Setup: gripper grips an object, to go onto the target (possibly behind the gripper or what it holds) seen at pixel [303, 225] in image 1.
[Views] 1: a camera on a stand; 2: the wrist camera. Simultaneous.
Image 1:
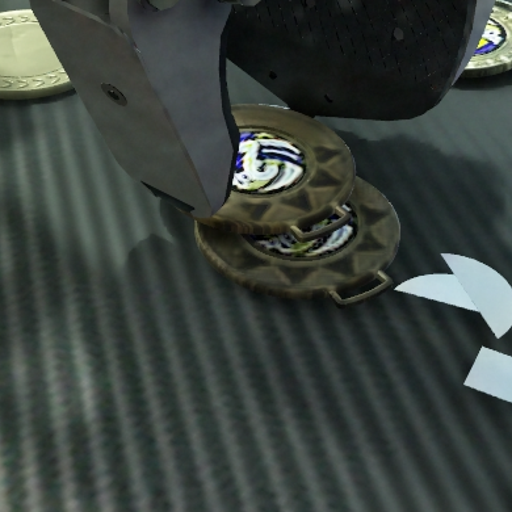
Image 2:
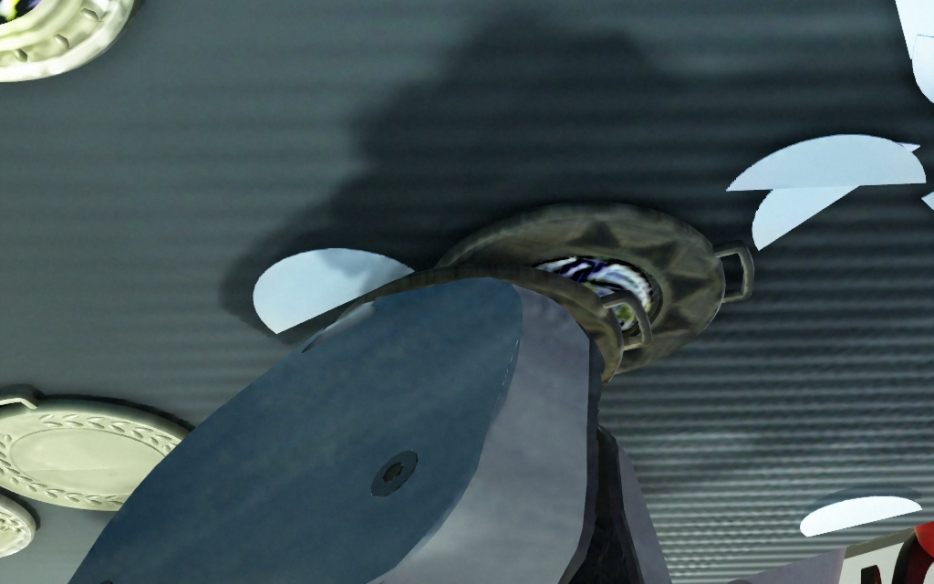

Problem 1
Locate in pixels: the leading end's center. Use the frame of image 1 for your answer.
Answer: [260, 174]
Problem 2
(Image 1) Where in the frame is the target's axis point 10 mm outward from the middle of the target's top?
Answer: [306, 181]
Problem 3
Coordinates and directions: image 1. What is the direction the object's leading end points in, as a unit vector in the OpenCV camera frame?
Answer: [-0.08, 0.69, 0.72]
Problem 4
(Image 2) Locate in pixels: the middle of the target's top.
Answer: [588, 306]
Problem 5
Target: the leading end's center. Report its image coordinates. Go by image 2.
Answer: [486, 349]
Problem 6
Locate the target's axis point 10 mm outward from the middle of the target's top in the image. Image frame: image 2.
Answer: [596, 375]
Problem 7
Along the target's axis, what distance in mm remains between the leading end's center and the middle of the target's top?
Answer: 3 mm
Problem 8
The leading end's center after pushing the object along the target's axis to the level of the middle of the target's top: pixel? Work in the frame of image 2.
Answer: [485, 328]
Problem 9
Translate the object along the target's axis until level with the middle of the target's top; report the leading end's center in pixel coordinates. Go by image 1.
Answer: [260, 187]
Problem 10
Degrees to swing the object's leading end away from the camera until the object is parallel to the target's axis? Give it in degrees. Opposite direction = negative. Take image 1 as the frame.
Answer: -1
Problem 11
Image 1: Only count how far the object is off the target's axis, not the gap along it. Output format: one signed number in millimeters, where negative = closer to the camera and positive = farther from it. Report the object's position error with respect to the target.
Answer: 11
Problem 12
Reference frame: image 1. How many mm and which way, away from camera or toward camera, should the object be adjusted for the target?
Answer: 11 mm toward the camera.
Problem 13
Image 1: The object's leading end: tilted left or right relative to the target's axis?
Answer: left
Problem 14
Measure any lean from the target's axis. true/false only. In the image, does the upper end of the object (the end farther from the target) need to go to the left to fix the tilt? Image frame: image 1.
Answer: true
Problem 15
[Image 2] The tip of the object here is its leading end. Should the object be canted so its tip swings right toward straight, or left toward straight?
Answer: Right
